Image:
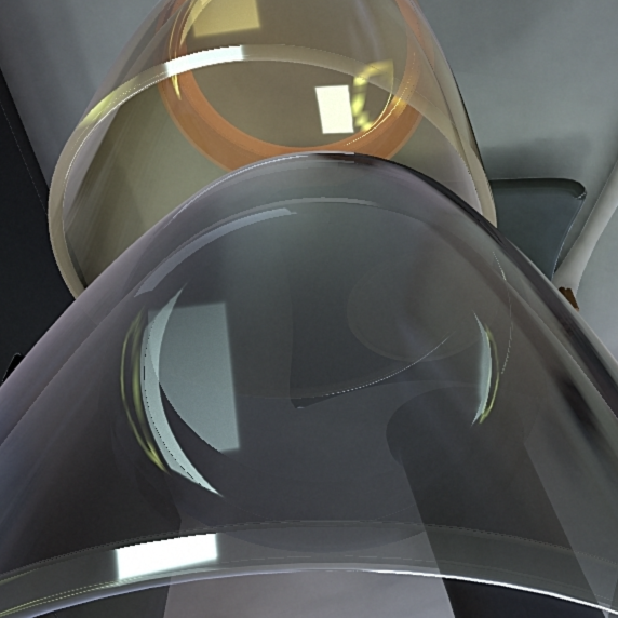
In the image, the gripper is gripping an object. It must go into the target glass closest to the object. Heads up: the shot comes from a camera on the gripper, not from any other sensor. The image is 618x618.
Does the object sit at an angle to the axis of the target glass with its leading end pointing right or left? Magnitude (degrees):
Right, 1°
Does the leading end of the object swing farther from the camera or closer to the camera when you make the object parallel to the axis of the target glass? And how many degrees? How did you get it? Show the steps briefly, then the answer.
If it were straight, the object would be seen about 46° from end-on
It's seen about 30° from end-on
Its back end leans 46 - 30 = 16° closer to the camera, so its leading end points farther from the camera
Final answer: Closer, 16°
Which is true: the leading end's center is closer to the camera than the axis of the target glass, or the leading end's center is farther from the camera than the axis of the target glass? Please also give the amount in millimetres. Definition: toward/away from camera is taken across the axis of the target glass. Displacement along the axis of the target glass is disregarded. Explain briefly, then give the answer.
Leading end at (327, 336), target glass at (276, 255)
Gap along the axis ≈ 9.7 mm
Pushed straight in, it lands at (327, 295)
Its miss has a component of 37.3 px farther from the camera
Scale that way ≈ 4.56 px/mm
Offset = 37.3 / 4.56 = 8.2 mm
Final answer: Farther, 8.2 mm
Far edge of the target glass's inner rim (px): (273, 393)
